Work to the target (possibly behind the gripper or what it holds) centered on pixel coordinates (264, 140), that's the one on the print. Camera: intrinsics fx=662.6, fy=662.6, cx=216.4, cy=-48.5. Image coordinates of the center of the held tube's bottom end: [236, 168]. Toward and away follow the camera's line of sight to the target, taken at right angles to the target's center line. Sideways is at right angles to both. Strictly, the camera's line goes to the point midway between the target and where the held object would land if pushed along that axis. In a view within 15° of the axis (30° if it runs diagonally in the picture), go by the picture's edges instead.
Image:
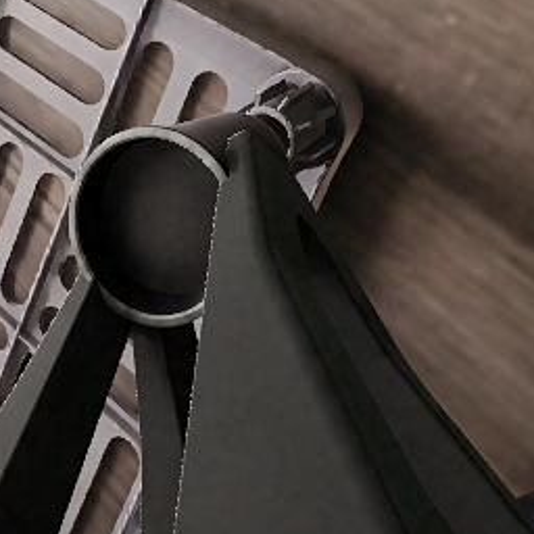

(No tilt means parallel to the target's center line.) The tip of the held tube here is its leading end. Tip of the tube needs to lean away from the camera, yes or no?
No

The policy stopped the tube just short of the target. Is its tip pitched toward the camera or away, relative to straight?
Its tip is pitched away from the camera.

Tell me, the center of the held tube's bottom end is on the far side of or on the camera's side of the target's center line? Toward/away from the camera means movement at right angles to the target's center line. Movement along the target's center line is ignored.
far side

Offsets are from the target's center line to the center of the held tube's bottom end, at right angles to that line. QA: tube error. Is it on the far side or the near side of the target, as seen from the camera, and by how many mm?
Far side, 3.2 mm

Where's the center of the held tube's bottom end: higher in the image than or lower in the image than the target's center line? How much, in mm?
1.8 mm lower

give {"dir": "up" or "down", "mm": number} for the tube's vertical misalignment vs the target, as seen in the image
{"dir": "down", "mm": 1.8}

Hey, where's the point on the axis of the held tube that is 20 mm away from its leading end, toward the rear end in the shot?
[200, 192]

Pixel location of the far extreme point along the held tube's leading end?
[192, 195]

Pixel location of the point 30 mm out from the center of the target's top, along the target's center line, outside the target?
[198, 178]

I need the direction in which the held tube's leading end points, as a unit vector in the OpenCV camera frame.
[0.33, 0.10, 0.94]

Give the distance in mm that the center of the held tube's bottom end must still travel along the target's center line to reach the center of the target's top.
10.9 mm

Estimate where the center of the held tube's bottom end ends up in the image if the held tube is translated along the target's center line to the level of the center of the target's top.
[257, 155]
